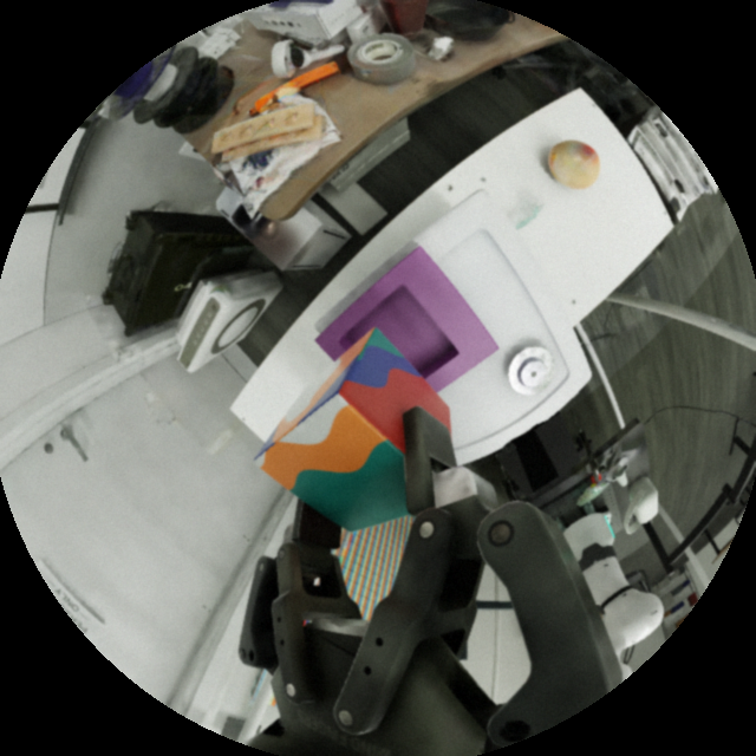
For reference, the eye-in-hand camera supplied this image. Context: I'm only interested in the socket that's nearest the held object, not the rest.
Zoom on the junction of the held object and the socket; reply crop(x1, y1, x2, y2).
crop(180, 230, 530, 580)
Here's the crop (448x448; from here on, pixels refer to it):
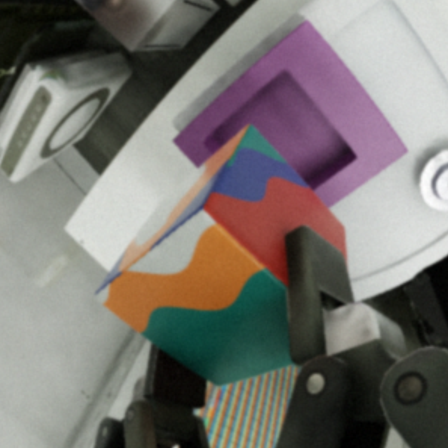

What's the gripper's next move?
Swing the held object's rear end 5° nearer to the camera, pivoting on its leading end. Move the held object 4.2 mm to the right and 12.1 mm nearer to the camera. Then guide it straight in.

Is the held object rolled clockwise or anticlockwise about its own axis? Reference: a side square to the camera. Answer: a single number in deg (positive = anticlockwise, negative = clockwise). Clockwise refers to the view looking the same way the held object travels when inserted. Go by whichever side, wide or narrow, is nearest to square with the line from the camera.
-31

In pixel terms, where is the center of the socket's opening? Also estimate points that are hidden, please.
(278, 148)

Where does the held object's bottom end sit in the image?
(248, 215)

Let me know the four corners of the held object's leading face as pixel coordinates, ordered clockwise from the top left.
(158, 204), (250, 121), (346, 227), (247, 284)

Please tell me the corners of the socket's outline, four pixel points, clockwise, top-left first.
(200, 141), (284, 67), (358, 157), (272, 219)

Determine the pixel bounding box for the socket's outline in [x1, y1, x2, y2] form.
[200, 67, 358, 219]

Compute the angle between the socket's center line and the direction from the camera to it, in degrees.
18°

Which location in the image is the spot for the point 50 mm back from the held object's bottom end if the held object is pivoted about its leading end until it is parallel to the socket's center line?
(220, 298)

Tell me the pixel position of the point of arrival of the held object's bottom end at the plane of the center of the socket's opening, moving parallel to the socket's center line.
(265, 166)

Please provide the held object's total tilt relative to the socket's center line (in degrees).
5°
